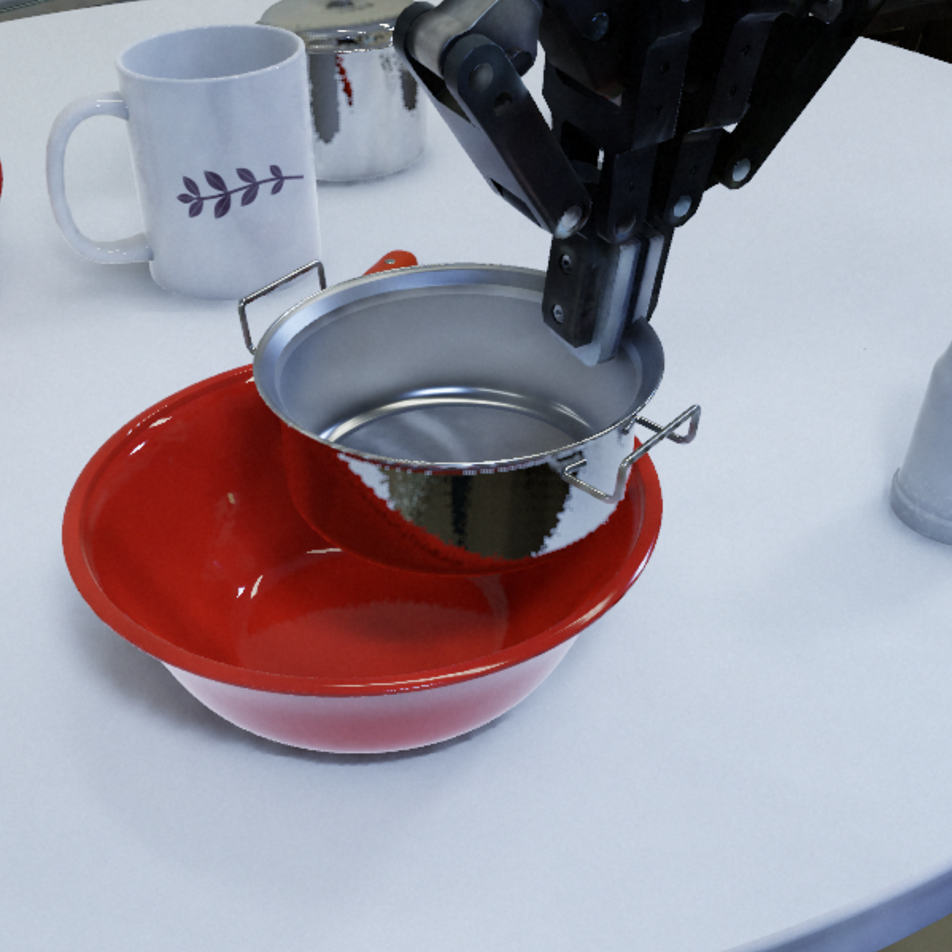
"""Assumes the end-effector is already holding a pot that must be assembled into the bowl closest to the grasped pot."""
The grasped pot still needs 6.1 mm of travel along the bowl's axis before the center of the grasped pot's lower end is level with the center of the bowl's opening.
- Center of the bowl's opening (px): (360, 486)
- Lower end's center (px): (457, 482)
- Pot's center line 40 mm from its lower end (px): (456, 349)
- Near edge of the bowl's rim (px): (357, 679)
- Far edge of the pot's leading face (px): (449, 400)
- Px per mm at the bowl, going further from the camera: 2.1
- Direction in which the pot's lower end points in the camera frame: [0.04, 0.78, 0.62]
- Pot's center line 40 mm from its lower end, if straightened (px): (455, 349)
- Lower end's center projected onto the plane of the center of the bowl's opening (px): (457, 500)
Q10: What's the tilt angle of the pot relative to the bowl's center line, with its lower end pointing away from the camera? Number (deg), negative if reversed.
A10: 0
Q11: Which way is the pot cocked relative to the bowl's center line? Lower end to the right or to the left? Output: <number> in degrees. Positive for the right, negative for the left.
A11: 0
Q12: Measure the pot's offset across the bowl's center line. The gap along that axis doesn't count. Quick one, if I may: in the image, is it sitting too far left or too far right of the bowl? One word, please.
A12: right
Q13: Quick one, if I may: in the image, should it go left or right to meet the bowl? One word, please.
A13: left
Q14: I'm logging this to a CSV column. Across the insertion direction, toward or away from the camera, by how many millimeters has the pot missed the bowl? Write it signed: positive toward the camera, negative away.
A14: 8.8
